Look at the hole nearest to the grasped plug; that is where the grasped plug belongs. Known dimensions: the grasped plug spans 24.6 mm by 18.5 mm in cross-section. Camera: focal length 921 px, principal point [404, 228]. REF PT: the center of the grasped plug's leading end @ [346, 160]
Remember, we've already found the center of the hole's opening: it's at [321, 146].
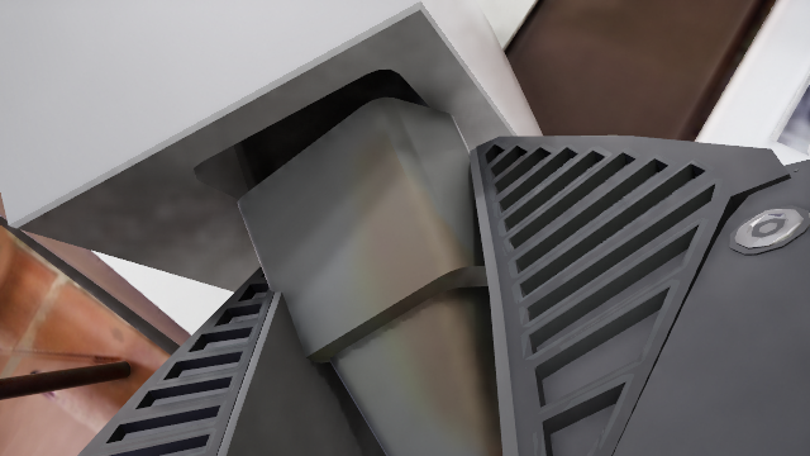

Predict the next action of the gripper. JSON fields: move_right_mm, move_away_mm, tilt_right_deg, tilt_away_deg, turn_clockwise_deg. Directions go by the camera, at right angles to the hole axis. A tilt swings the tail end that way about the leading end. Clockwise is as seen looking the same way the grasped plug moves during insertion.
{"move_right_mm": -2.3, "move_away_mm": -4.6, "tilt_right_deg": -3, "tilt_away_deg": -2, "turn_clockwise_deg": 16}

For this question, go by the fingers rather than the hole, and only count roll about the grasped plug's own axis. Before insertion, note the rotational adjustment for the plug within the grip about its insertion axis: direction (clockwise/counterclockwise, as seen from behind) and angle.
Clockwise, 15°

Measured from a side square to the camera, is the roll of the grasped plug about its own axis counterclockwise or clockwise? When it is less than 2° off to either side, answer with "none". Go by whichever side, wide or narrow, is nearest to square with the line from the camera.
counterclockwise

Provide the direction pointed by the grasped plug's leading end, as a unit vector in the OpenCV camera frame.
[-0.40, -0.87, 0.28]

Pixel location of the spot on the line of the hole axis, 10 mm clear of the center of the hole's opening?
[348, 220]

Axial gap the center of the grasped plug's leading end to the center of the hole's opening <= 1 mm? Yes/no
yes

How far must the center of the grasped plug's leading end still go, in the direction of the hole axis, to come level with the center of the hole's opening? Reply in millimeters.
0.8 mm

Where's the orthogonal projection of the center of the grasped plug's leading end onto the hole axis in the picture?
[323, 152]

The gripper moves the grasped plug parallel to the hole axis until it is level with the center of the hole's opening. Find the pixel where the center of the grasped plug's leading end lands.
[344, 154]
